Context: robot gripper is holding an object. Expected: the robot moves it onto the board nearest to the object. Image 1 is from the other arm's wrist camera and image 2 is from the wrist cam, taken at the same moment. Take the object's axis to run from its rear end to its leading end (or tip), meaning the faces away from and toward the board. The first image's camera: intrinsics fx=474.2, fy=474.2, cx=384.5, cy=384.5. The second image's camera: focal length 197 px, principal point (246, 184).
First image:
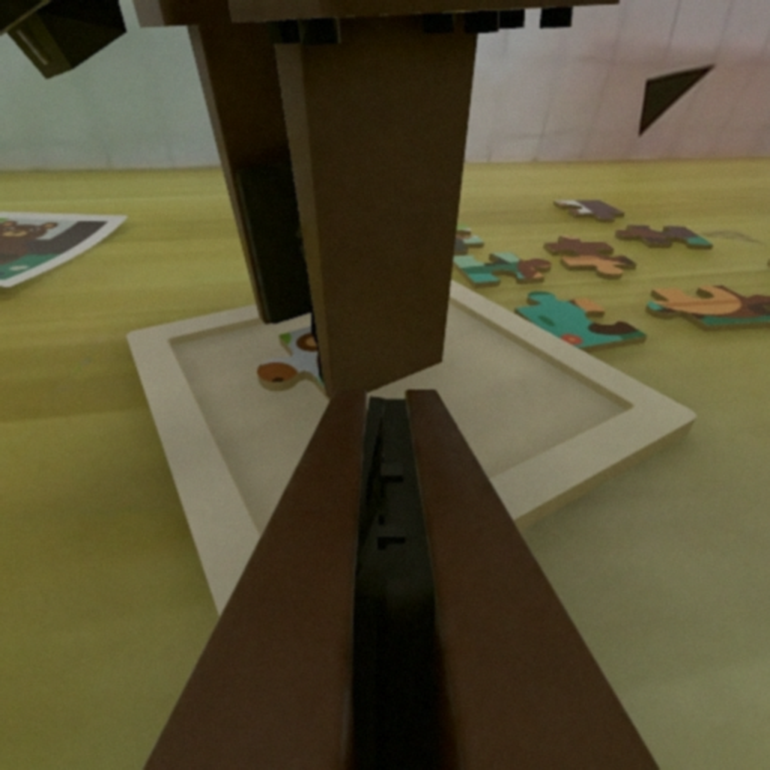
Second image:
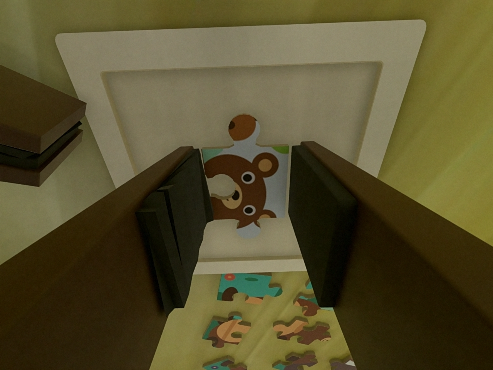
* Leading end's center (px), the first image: (357, 352)
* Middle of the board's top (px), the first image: (379, 376)
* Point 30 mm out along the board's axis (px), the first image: (380, 266)
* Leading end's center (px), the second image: (246, 183)
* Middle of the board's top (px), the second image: (245, 186)
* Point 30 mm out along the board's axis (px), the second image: (247, 236)
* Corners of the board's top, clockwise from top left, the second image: (103, 71), (379, 61), (330, 254), (167, 259)
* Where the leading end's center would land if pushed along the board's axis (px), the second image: (246, 172)
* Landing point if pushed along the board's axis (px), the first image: (357, 382)
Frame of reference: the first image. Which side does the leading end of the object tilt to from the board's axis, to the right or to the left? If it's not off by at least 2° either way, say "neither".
neither
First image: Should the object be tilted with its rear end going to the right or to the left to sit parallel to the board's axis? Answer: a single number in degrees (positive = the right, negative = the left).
1.3
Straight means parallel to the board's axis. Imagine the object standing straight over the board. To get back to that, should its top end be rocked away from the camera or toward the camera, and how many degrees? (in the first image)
Away from the camera, 1.6 degrees.
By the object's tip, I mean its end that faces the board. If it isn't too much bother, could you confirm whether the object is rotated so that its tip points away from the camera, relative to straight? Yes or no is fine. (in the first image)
Yes
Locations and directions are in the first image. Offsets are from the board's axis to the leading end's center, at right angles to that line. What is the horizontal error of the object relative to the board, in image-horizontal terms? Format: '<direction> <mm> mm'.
left 5.7 mm
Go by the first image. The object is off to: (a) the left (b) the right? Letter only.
a
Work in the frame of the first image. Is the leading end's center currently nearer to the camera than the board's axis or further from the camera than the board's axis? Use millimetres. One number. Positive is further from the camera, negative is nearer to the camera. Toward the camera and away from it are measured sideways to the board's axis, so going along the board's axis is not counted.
-2.8
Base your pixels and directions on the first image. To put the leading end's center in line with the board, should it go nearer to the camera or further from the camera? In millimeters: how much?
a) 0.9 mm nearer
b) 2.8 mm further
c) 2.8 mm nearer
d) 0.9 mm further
b
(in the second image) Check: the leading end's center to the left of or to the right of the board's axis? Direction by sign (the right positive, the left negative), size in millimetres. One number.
0.3
